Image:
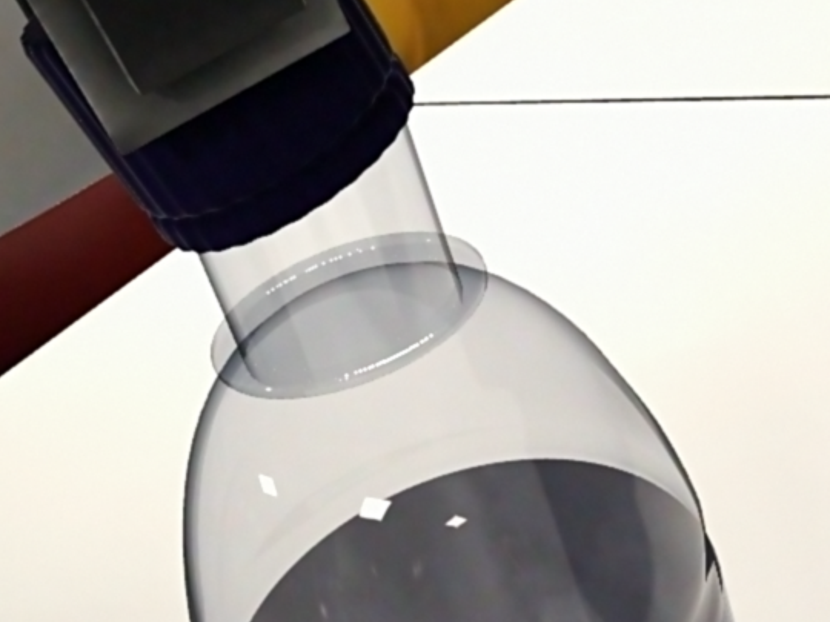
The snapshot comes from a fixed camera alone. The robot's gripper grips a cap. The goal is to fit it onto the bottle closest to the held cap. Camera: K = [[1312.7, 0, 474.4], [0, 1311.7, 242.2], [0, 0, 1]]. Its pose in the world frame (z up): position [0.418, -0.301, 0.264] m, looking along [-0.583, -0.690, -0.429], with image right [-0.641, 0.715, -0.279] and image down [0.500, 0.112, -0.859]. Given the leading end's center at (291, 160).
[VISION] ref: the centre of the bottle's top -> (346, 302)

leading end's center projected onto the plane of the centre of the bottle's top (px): (344, 300)
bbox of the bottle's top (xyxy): [210, 230, 483, 388]
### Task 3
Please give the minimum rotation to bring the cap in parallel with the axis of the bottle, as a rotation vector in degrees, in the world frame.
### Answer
[-5, -12, 0]
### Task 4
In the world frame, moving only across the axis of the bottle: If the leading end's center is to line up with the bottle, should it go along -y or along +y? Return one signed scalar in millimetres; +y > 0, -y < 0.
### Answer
+0.6
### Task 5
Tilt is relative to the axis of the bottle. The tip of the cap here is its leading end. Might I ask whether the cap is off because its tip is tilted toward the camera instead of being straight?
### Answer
No
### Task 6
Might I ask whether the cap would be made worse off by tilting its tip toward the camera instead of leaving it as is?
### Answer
No
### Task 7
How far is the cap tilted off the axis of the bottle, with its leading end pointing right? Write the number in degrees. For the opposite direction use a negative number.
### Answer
+12
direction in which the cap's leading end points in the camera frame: [0.46, 0.75, 0.48]
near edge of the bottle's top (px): (371, 369)
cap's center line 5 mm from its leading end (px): (264, 121)
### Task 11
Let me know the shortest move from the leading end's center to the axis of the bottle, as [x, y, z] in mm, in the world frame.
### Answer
[0.3, 0.6, 0.0]
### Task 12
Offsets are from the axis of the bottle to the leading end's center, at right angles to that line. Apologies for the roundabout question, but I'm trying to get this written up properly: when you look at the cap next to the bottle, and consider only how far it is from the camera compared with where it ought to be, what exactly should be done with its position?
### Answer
Move it closer to the camera
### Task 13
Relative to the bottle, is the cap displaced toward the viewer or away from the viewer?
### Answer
Away from the viewer
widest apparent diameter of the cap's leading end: 294 px
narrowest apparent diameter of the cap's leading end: 108 px
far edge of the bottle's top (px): (325, 248)
